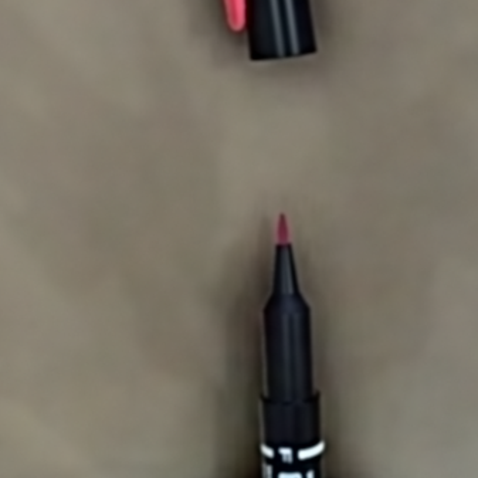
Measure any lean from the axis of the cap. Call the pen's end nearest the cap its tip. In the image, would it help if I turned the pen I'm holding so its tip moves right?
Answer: No
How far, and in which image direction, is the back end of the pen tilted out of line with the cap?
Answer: 5° to the left
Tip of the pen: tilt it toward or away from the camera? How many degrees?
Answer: Toward, 7°
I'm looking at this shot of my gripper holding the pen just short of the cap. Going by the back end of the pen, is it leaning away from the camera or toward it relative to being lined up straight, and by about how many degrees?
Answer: Toward the camera, 7°
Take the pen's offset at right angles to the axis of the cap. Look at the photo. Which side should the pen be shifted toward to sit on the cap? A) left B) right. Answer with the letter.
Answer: B
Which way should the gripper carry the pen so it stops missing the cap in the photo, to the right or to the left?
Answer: It should carry it to the right.
